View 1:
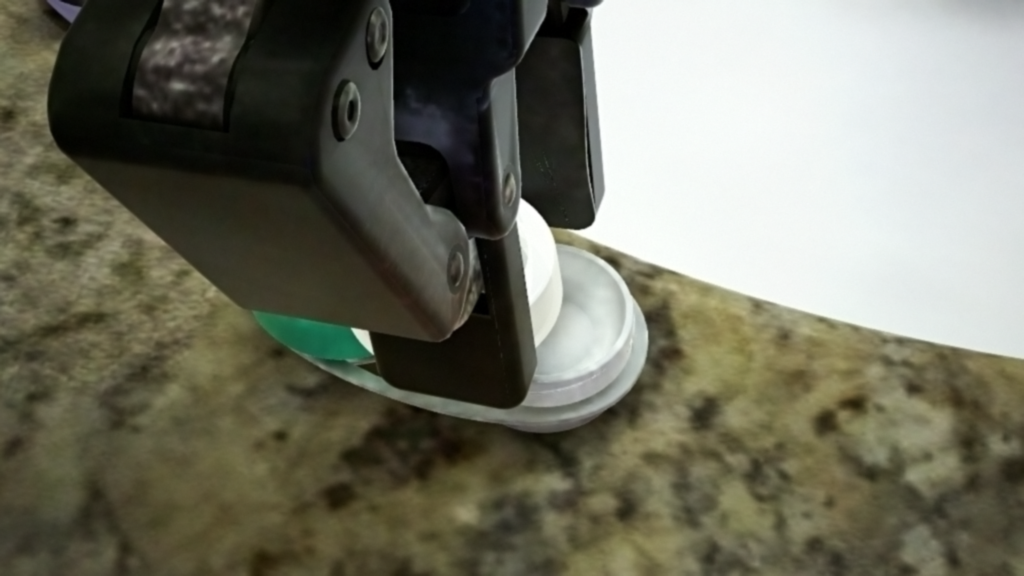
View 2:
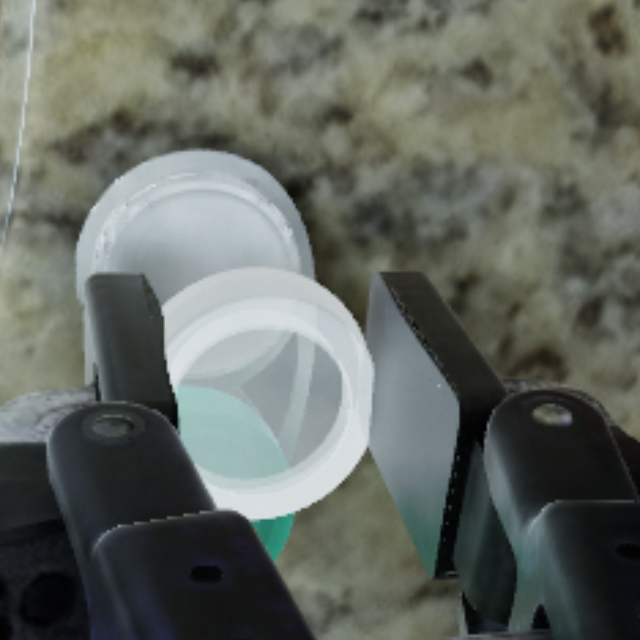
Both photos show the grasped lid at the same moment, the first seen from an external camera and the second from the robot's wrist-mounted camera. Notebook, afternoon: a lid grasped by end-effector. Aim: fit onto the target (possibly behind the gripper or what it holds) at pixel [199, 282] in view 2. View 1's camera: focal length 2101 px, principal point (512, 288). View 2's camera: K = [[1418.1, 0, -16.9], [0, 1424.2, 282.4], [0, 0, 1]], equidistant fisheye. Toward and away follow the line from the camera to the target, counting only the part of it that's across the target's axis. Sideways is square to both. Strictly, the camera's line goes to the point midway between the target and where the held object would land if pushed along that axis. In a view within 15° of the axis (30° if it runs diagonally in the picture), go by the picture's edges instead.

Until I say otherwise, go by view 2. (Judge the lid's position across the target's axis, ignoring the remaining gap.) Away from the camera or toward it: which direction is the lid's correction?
Toward the camera.
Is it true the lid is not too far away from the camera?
No
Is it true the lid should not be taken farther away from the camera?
Yes
